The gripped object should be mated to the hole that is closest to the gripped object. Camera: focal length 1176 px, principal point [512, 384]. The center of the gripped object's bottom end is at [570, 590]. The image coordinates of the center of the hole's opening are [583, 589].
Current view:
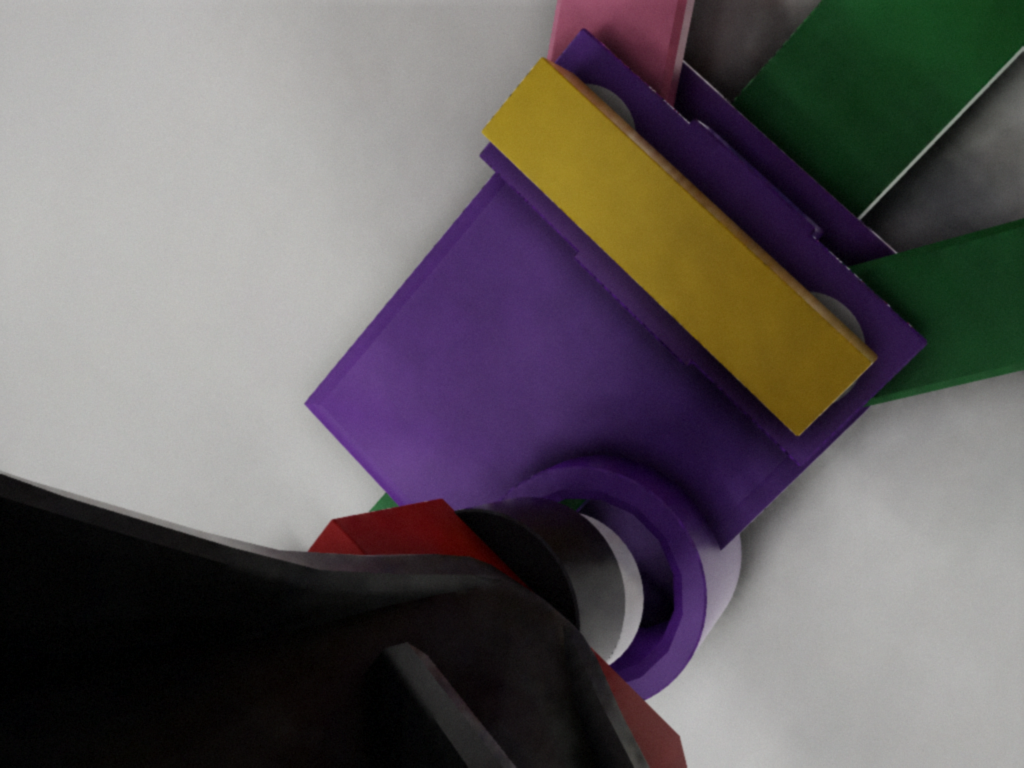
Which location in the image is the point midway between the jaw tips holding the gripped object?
[380, 624]
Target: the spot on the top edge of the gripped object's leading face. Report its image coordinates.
[572, 511]
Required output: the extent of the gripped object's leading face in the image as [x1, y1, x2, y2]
[498, 512, 645, 669]
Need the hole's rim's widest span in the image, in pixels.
197
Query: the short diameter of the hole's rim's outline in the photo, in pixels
178
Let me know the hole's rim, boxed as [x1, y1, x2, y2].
[493, 494, 677, 684]
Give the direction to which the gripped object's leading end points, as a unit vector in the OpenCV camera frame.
[0.40, 0.00, 0.92]
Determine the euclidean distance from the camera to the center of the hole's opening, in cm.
16.4 cm
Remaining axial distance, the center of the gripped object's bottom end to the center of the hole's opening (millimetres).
8.9 mm
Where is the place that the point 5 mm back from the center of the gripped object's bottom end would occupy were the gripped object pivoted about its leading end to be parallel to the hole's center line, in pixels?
[558, 600]
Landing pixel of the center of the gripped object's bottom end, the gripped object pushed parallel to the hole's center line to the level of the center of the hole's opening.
[590, 574]
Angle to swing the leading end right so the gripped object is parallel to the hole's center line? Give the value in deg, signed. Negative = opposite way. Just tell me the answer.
-3
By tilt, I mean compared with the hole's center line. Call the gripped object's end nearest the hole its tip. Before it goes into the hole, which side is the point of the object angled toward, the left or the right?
It's angled toward the right.
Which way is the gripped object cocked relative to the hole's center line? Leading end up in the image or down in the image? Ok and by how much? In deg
5° down
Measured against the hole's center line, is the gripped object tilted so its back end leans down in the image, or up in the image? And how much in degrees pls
5° up
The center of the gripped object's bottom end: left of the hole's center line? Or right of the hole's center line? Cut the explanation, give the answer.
Right
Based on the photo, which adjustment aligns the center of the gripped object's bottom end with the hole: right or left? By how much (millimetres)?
1.0 mm left
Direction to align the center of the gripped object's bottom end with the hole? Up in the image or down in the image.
Down
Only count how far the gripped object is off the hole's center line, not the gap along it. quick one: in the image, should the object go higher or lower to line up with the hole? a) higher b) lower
b
